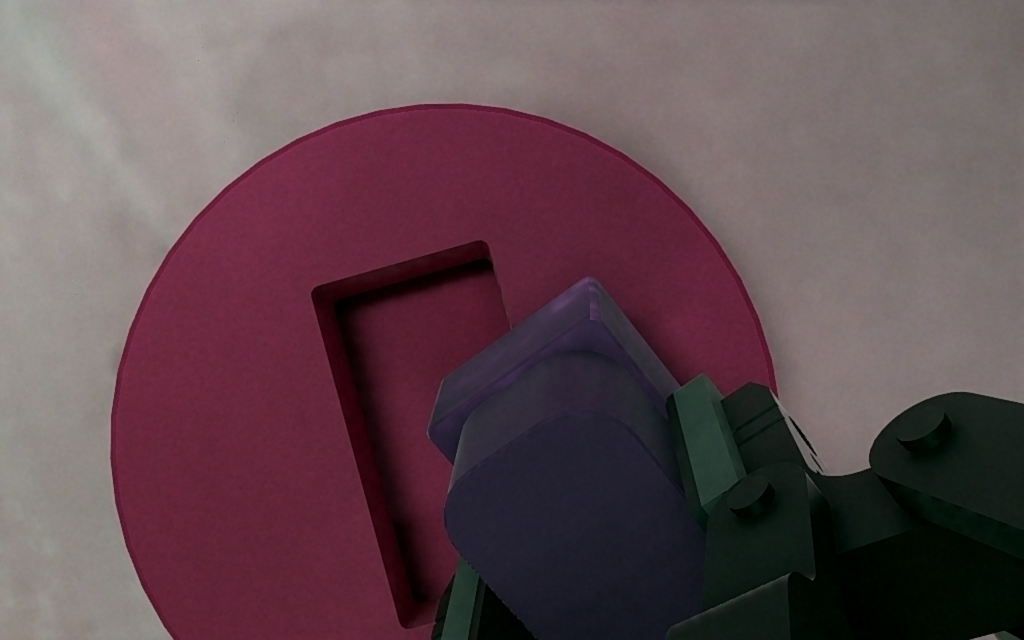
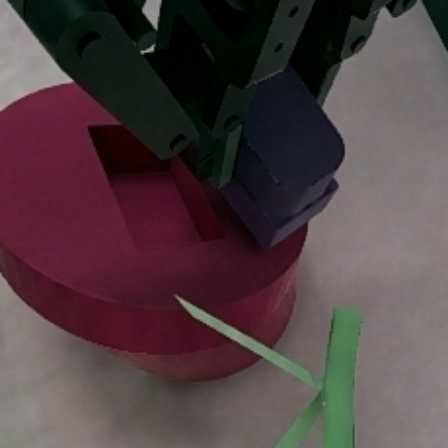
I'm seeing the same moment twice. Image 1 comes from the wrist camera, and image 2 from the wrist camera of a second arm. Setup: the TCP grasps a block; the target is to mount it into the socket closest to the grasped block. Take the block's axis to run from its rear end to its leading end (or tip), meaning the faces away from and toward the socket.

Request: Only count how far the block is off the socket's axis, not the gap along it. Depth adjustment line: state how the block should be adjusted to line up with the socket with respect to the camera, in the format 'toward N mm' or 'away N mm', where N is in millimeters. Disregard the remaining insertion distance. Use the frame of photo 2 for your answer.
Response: away 1.2 mm
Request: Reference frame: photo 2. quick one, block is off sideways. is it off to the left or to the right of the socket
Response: to the right
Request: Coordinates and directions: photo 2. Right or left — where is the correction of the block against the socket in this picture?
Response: Left
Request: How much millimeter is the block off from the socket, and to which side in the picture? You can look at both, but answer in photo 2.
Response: 32.5 mm to the right
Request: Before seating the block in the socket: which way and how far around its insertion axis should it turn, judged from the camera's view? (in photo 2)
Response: clockwise 21°
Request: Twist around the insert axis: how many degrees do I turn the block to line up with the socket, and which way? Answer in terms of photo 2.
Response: 21°, clockwise
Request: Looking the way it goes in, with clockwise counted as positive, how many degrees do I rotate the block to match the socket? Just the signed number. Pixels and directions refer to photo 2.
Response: +21
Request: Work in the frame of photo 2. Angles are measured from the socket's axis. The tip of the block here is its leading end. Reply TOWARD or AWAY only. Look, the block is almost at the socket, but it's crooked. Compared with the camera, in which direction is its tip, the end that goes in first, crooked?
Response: AWAY
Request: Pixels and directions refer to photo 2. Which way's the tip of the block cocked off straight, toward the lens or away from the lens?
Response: Away
